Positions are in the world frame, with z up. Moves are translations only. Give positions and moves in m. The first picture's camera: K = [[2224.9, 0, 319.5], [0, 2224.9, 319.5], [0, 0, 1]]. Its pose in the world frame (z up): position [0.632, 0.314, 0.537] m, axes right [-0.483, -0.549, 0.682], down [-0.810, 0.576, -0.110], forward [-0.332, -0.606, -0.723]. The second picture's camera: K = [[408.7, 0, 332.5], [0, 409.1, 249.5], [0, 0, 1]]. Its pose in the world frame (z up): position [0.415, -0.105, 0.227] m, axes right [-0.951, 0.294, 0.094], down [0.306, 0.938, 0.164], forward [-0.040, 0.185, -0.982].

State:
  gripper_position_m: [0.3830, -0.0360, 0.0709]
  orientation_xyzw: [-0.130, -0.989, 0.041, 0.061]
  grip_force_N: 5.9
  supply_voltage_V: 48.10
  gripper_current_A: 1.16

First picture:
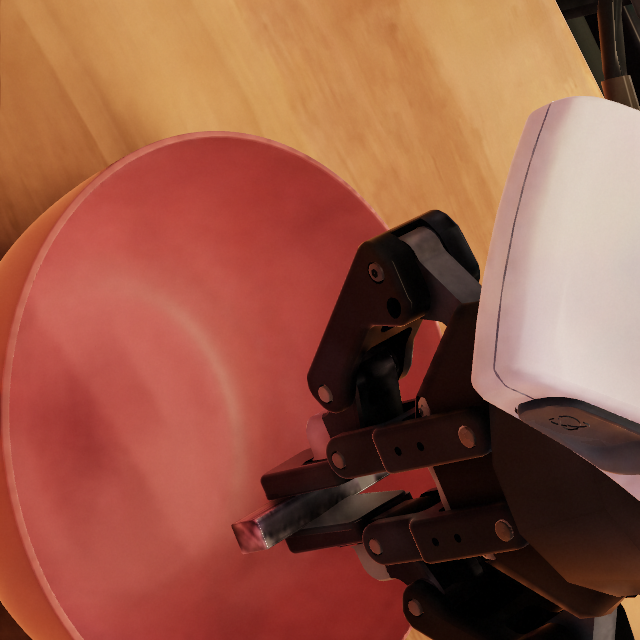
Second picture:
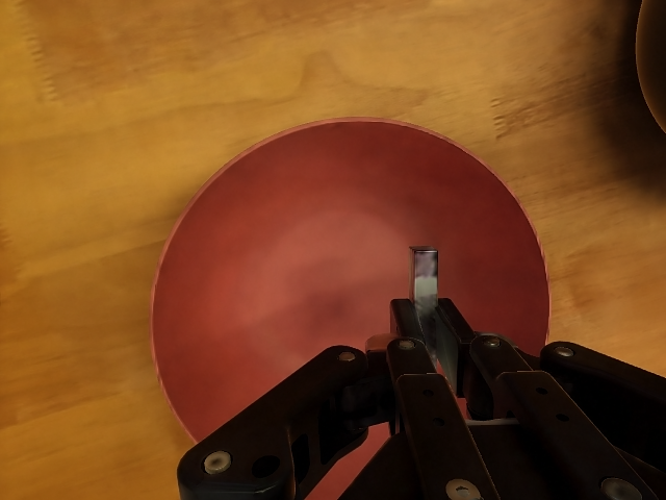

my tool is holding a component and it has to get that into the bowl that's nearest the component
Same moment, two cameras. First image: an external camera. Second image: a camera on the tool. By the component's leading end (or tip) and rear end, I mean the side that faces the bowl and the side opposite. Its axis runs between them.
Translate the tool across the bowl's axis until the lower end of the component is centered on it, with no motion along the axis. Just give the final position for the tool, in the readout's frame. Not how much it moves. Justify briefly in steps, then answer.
Now at [0.3830, -0.0360, 0.0709]
Move by [0.0253, -0.0006, 0.0000]
x: 0.3830 + 0.0253 = 0.4083
y: -0.0360 - 0.0006 = -0.0366
z: 0.0709 + 0.0000 = 0.0709
=> [0.4083, -0.0366, 0.0709]
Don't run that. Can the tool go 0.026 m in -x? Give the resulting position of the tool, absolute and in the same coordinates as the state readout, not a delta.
[0.3570, -0.0360, 0.0709]
